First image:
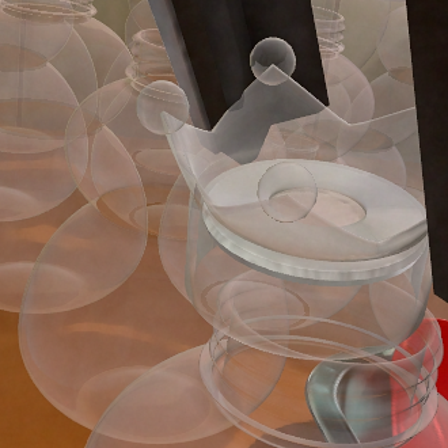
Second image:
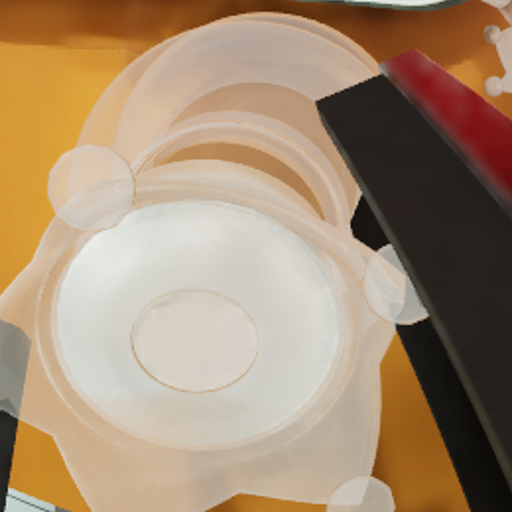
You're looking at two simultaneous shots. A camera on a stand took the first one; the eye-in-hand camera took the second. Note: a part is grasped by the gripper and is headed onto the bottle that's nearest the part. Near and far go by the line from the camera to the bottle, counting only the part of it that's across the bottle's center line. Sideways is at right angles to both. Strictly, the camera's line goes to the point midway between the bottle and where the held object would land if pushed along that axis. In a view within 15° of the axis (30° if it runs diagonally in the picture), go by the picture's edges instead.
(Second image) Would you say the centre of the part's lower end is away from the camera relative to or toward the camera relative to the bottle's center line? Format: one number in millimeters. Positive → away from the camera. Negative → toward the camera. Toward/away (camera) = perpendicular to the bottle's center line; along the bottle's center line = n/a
4.6

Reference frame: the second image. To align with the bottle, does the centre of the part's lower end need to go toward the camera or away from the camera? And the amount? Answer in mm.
Toward, 4.6 mm

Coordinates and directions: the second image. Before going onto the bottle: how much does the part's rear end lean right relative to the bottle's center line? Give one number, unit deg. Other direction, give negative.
8

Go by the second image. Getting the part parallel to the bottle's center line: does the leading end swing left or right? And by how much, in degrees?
Right, 8°

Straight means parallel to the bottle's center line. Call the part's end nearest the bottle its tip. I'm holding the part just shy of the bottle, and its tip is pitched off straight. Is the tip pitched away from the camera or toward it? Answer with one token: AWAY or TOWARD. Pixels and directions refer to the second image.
TOWARD

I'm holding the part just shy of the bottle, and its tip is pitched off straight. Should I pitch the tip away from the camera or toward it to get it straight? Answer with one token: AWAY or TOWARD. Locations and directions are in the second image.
AWAY

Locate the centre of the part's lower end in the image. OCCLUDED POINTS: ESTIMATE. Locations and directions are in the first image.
(306, 287)

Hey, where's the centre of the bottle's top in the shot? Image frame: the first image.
(330, 309)

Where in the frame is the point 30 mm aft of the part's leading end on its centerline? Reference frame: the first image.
(331, 112)

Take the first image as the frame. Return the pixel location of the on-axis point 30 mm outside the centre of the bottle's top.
(366, 131)

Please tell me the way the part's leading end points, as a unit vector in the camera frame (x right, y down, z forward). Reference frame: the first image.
[-0.12, 0.83, 0.54]

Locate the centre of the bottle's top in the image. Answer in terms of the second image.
(215, 254)

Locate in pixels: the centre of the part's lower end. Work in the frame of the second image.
(203, 292)

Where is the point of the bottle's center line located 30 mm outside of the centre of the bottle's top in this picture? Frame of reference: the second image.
(167, 340)

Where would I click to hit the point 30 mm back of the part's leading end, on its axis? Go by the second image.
(179, 424)

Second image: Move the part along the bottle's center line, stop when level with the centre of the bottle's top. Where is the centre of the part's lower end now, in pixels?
(207, 283)

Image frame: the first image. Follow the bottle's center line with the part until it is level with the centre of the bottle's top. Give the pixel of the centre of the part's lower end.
(302, 306)
